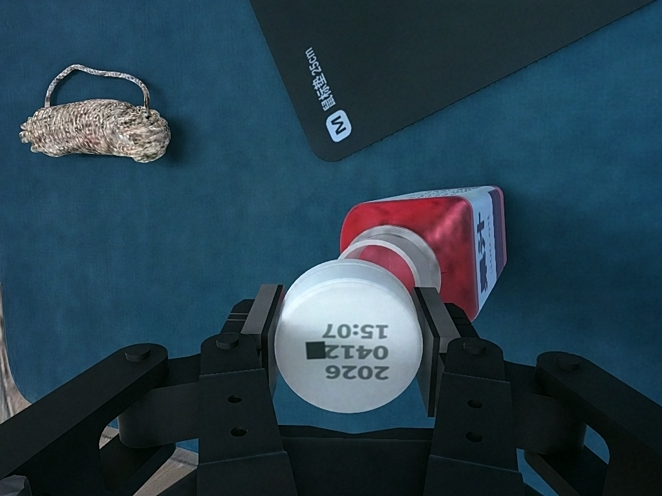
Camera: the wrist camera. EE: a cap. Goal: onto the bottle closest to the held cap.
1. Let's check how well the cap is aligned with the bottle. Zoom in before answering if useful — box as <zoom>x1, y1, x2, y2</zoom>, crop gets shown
<zoom>230, 180, 490, 440</zoom>
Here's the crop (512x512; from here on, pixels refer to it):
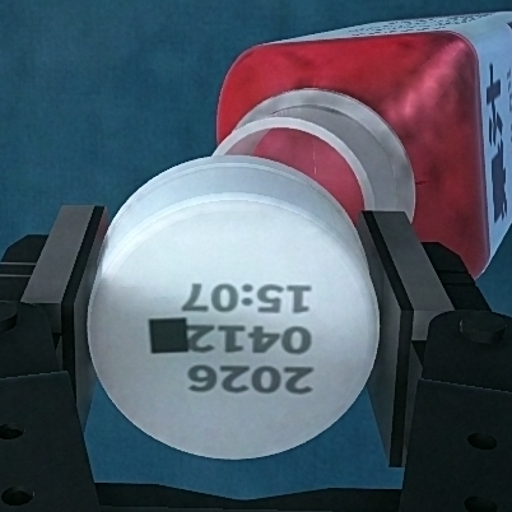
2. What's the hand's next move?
Swing the cap's tail end 23° left and 7° toward the top of the picture, pivoting on its leading end. Shift the cap 4.0 mm left and 3.1 mm toward the top of the picture. Then push it straight on.
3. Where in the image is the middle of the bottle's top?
(284, 208)
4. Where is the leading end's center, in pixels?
(231, 282)
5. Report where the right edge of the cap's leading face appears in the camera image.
(366, 276)
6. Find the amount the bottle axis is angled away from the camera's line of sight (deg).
23°
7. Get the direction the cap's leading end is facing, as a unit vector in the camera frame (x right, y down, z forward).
[0.02, -0.28, 0.96]
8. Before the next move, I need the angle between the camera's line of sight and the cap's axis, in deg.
25°
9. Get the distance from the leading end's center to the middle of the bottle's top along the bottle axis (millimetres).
35.5 mm
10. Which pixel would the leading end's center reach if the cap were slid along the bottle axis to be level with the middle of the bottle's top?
(305, 227)
